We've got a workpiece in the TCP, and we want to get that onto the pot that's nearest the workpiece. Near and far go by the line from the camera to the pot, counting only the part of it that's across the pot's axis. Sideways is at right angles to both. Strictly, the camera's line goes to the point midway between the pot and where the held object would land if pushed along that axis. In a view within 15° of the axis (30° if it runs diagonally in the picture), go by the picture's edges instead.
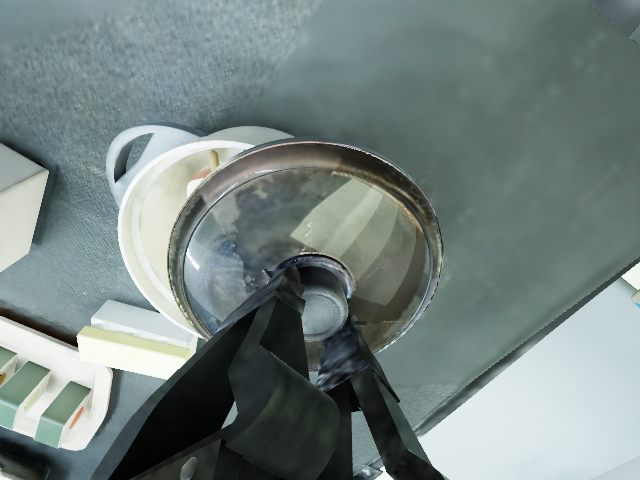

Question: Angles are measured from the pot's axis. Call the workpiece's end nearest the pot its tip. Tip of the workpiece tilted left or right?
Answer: Left
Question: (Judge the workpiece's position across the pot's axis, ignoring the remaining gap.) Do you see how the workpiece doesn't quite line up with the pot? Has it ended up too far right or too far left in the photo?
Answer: It's ended up too far right.
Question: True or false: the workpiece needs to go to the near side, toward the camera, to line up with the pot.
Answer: False
